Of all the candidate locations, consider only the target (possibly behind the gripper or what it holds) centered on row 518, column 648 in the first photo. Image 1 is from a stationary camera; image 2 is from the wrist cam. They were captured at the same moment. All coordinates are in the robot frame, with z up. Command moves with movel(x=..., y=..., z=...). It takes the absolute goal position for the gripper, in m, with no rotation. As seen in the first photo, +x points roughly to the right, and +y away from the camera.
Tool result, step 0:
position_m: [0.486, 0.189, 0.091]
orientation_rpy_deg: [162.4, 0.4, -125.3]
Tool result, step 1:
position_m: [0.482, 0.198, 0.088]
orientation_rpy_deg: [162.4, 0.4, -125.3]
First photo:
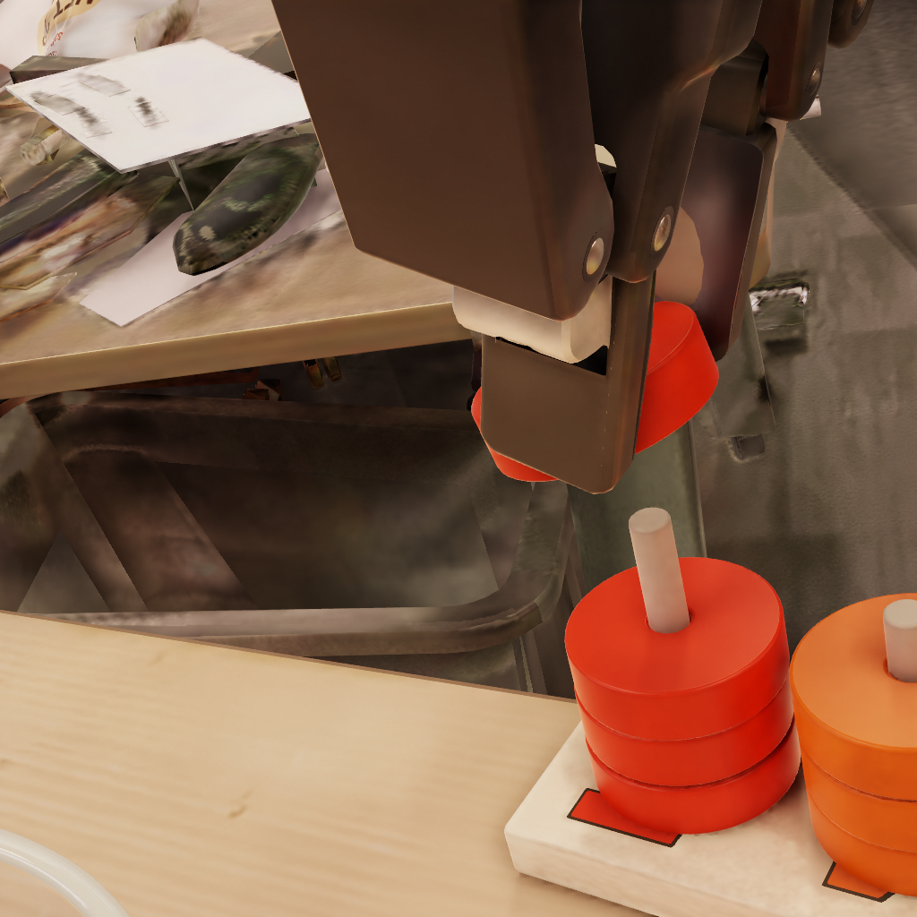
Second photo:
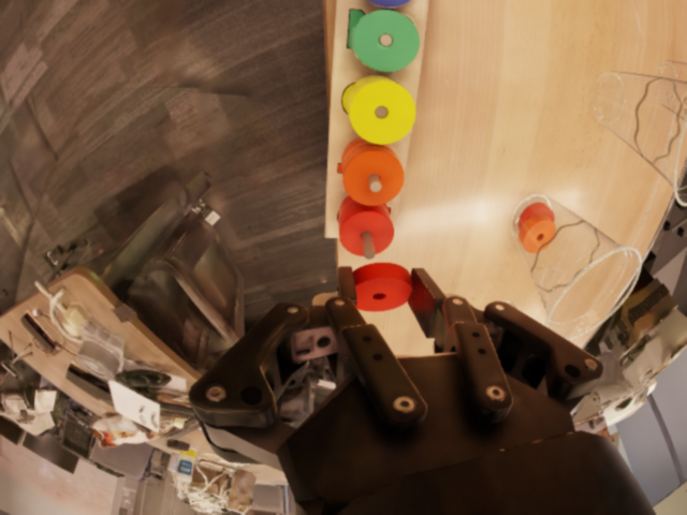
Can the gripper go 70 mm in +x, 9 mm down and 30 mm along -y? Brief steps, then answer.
Now at [0.482, 0.198, 0.088]
Move by [0.070, -0.030, -0.009]
x: 0.482 + 0.070 = 0.552
y: 0.198 - 0.030 = 0.168
z: 0.088 - 0.009 = 0.079
Final answer: movel(x=0.552, y=0.168, z=0.079)

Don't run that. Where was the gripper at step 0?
[0.486, 0.189, 0.091]
